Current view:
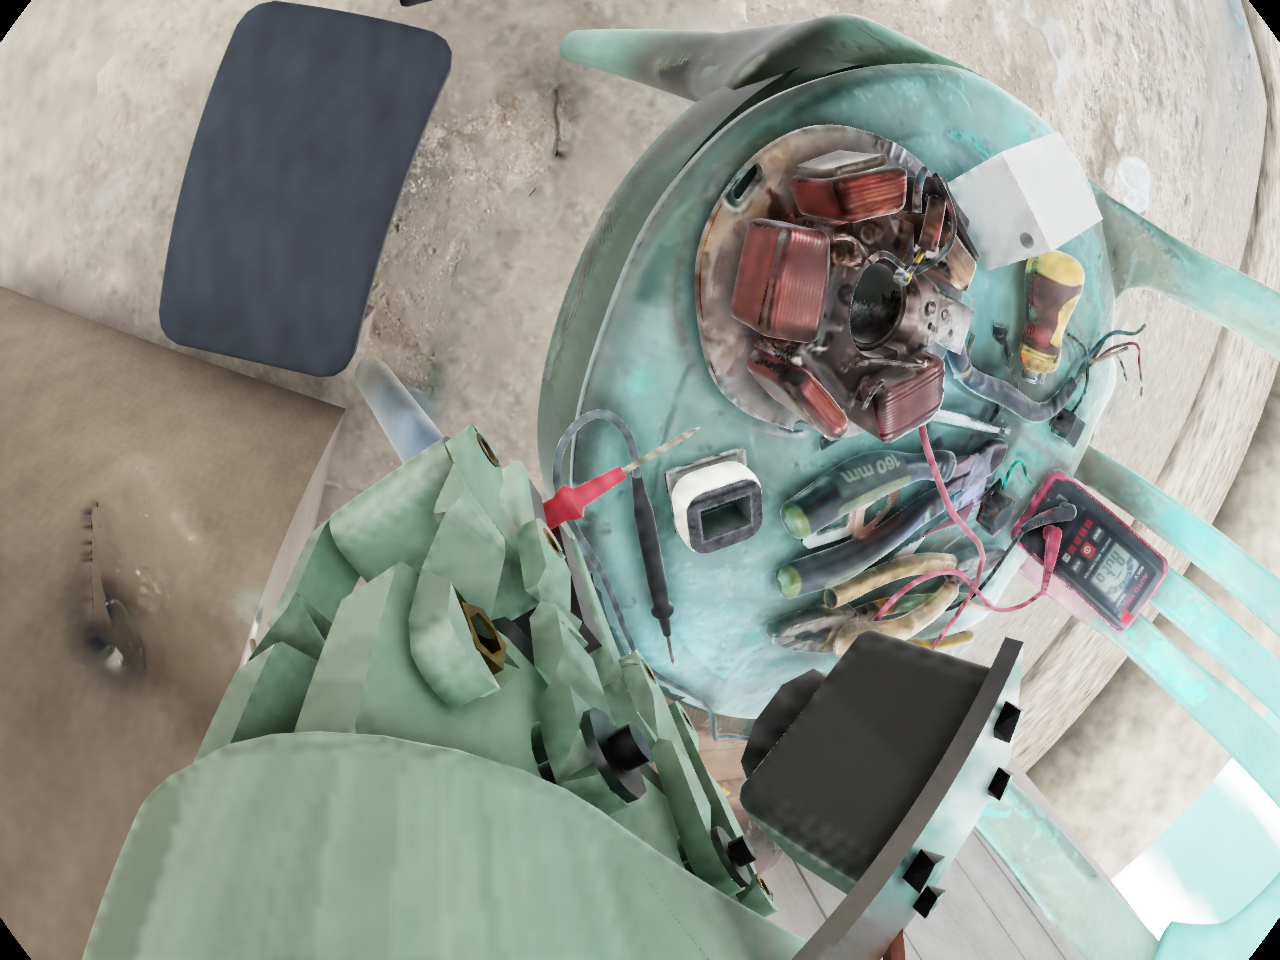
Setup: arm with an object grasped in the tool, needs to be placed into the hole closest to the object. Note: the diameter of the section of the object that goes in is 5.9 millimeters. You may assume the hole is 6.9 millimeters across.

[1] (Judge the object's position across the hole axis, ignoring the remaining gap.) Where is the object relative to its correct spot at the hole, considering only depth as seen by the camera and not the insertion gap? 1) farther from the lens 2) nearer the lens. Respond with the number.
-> 2

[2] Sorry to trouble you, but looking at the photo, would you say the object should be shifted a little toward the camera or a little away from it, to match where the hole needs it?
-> away
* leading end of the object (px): [700, 426]
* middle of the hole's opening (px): [1026, 240]
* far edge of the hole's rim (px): [1021, 243]
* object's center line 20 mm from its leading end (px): [636, 464]
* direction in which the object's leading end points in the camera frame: [0.86, -0.51, 0.00]
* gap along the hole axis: 152.7 mm
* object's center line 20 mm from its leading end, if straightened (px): [636, 464]
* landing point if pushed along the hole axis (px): [1035, 232]
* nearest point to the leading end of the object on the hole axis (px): [699, 432]
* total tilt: 1.5°
